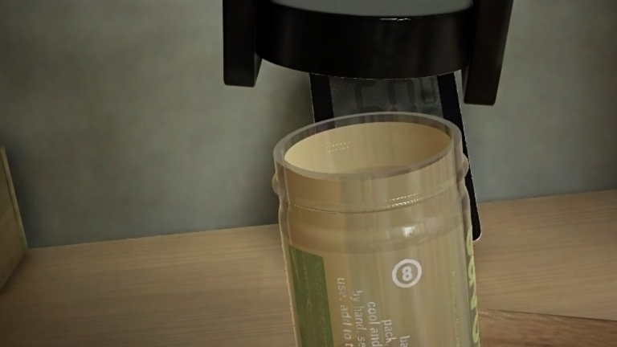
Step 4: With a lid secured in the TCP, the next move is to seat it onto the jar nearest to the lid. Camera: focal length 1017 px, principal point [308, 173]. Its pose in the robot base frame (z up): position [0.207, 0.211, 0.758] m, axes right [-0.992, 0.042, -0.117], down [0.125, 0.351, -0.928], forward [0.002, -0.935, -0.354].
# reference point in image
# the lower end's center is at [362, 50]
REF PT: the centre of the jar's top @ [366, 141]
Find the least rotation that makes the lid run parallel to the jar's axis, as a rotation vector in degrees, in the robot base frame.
[0, 9, 0]
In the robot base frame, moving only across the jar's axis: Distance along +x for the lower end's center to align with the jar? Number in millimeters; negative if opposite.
+1
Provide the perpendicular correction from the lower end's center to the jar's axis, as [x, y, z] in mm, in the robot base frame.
[1.0, -3.8, 0.0]
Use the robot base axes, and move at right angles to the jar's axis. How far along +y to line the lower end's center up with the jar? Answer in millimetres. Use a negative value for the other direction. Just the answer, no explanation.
-4
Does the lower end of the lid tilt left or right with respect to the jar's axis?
left
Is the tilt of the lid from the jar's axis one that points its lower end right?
no
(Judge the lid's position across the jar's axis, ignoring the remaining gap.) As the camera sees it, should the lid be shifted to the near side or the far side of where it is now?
the far side
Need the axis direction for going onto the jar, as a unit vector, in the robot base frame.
[0.00, 0.00, -1.00]
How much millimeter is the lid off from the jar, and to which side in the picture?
1 mm to the right
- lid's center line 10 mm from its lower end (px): [365, 7]
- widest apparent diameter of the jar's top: 190 px
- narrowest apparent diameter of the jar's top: 63 px
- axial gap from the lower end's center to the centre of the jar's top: 23 mm
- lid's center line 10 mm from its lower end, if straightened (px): [358, 7]
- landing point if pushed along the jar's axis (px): [372, 146]
